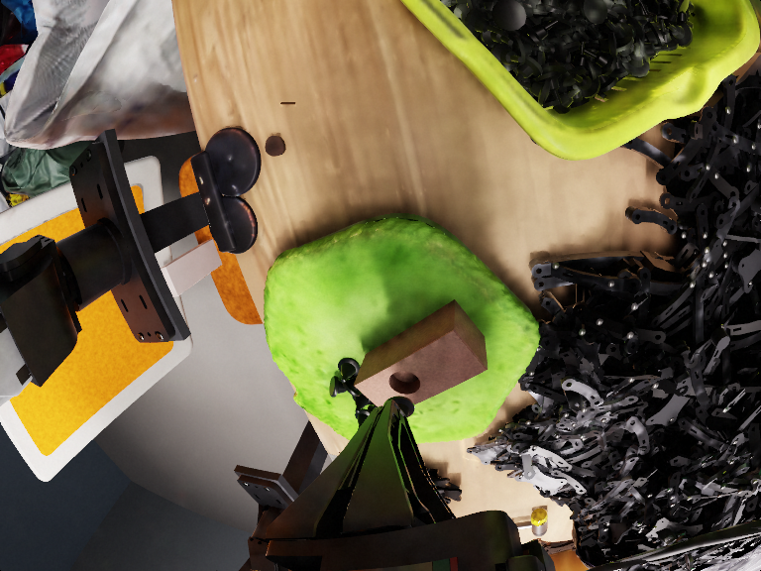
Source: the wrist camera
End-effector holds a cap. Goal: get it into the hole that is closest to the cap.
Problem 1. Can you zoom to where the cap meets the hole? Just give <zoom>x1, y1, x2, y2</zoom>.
<zoom>350, 340, 450, 440</zoom>
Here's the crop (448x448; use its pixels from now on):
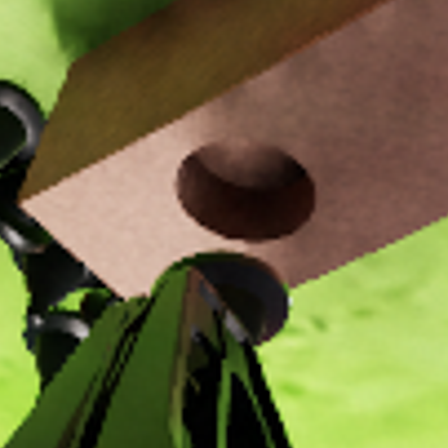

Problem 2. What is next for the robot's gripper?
Swing the cap's back end 8.7° to the left and 2.1° away from the viewer, pivoting on its leading end. Move the cap 3.6 mm away from the viewer. Then push it straight in.
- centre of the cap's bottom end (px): (219, 293)
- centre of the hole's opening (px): (244, 192)
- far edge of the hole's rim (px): (234, 240)
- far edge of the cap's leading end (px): (210, 337)
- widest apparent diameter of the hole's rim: 143 px
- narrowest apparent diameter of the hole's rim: 101 px
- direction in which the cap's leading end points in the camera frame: [0.05, -0.44, 0.90]
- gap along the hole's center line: 20.7 mm
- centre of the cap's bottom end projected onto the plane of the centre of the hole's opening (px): (246, 171)
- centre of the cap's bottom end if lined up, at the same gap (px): (218, 313)
